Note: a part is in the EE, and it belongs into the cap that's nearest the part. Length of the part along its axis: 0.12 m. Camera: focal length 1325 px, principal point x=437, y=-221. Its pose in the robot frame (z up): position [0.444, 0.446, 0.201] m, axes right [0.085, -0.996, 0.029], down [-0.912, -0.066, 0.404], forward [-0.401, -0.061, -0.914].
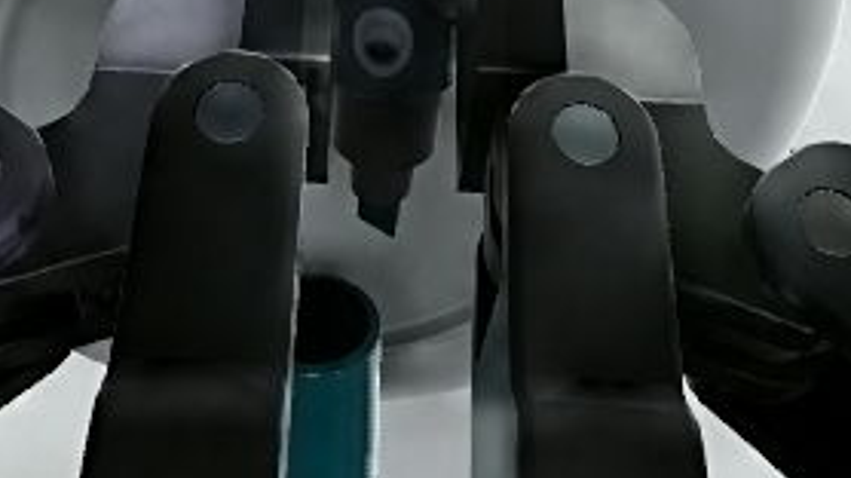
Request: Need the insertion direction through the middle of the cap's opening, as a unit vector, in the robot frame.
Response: [-1.00, 0.00, 0.02]
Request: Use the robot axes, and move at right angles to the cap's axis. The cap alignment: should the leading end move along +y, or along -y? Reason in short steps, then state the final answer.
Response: Move right ≈ -7.5 mm, along [0.00, -1.00, 0.02]
Move to the far side ≈ 0.2 mm, along [-0.02, -0.02, -1.00]
y: -7.5 × -1.0 + 0.2 × -0.02 = 7.5 mm
Final answer: +y
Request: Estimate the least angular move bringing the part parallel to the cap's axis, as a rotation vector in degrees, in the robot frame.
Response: [0, 1, 0]
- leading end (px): x=384, y=225
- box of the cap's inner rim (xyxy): [259, 279, 370, 364]
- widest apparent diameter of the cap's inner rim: 111 px
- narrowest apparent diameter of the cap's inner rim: 84 px
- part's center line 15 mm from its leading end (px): x=392, y=124
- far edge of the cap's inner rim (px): x=319, y=280
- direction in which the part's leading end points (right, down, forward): [-0.08, 0.91, 0.41]
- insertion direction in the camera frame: [-0.08, 0.92, 0.39]
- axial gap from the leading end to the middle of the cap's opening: 15.7 mm
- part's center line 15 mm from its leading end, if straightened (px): x=393, y=122
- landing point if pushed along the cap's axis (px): x=375, y=325
